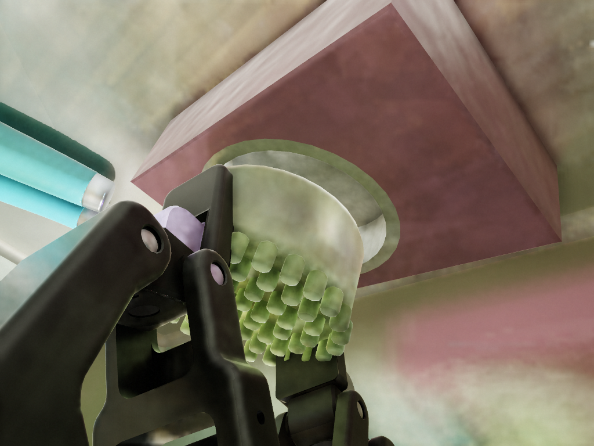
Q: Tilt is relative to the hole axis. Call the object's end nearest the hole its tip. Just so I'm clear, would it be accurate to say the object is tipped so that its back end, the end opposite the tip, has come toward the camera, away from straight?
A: Yes

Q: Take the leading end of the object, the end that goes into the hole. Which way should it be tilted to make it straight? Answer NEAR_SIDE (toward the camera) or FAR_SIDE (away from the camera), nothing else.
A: NEAR_SIDE

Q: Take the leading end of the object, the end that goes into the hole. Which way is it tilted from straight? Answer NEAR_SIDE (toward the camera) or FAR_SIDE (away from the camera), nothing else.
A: FAR_SIDE

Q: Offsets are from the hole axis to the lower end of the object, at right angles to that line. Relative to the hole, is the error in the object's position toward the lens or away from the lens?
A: Toward the lens

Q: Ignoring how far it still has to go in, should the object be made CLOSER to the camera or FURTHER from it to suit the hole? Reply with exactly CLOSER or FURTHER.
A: FURTHER

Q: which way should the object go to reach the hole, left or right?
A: right
